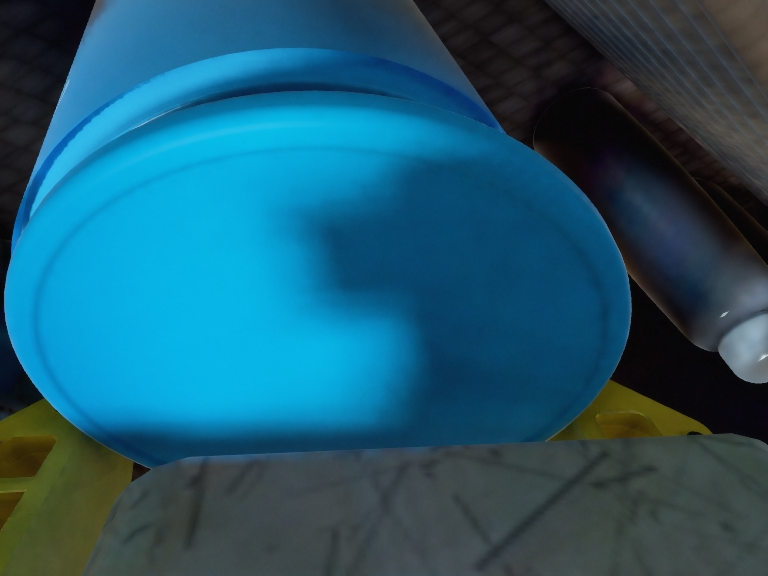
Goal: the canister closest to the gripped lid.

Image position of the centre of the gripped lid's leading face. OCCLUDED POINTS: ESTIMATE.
[332, 355]

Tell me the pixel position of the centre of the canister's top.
[303, 307]

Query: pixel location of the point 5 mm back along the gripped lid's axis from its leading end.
[331, 378]

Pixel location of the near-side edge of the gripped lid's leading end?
[290, 88]

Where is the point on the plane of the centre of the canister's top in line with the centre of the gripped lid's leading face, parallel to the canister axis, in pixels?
[323, 307]

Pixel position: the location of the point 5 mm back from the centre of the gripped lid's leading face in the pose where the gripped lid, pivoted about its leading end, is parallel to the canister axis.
[336, 378]

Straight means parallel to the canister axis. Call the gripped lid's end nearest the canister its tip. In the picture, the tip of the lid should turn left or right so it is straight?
left

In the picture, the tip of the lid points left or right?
right

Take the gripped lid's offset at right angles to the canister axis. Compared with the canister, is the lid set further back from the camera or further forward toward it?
Further back

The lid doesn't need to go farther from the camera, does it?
No, it doesn't.
